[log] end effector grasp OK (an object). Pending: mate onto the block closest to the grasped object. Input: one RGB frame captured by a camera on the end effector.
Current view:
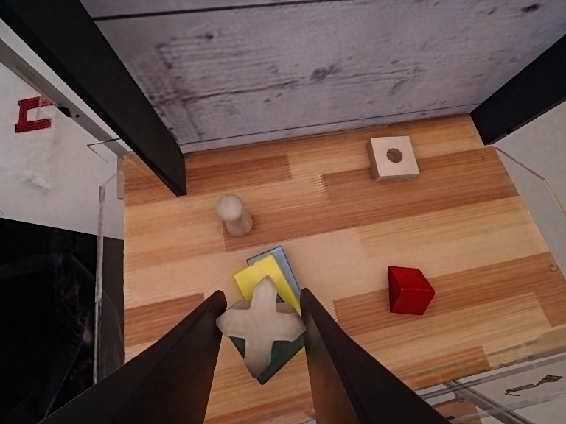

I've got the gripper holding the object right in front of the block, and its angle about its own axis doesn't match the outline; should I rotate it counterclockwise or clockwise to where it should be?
Rotate it 2° clockwise.
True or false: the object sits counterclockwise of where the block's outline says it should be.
True.
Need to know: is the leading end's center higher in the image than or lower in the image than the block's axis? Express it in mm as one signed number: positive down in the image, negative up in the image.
-10
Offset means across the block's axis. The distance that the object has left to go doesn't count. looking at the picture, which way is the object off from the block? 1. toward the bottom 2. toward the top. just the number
2
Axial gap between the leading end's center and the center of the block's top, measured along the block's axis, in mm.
Unclear from nearly end-on: about 0 to 11 mm. A look from the side would settle it.
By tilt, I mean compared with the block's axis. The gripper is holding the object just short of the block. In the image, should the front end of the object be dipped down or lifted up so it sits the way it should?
down
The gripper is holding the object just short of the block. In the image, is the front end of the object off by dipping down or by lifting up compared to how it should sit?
up
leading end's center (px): (263, 311)
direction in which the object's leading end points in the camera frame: [-0.04, 0.25, 0.97]
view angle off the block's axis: 13°
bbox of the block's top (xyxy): [223, 288, 312, 388]
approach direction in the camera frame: [-0.05, 0.28, 0.96]
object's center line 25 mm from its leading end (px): (260, 324)
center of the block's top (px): (268, 335)
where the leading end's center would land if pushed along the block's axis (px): (264, 311)
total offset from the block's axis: 10 mm
